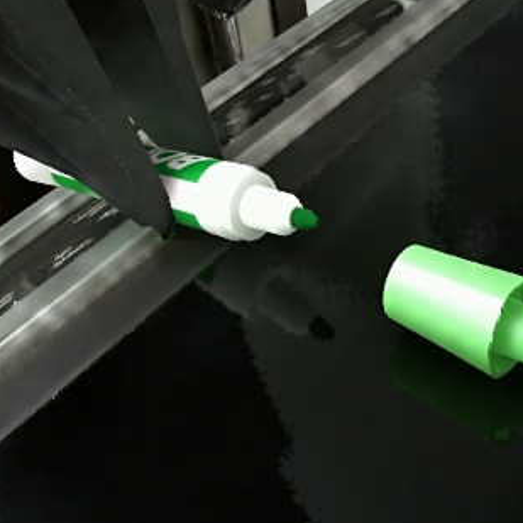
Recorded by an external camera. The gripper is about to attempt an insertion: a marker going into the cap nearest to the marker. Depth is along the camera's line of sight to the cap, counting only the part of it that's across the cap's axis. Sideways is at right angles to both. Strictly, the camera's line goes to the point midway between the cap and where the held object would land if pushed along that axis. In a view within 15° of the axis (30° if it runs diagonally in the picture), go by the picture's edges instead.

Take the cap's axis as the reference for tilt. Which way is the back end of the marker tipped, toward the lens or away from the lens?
Away from the lens

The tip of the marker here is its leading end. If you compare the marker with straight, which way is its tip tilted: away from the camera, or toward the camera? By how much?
Toward the camera, 9 degrees

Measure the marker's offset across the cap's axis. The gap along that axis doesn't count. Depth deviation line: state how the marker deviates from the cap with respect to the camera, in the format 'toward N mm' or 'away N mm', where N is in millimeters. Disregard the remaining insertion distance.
toward 6.3 mm

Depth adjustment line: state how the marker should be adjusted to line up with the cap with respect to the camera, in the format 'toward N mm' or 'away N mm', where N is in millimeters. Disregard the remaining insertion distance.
away 6.3 mm

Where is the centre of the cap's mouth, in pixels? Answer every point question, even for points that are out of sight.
[405, 281]

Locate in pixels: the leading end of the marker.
[317, 222]

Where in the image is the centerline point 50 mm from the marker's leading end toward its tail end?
[168, 183]

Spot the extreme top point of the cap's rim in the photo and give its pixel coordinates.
[417, 248]

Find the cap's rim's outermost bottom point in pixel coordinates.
[392, 315]

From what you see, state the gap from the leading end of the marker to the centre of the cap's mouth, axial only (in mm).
19.7 mm

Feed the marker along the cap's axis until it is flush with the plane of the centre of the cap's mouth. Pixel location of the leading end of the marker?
[399, 256]

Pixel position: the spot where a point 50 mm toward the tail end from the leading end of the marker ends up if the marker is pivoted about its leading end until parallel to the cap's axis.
[155, 155]
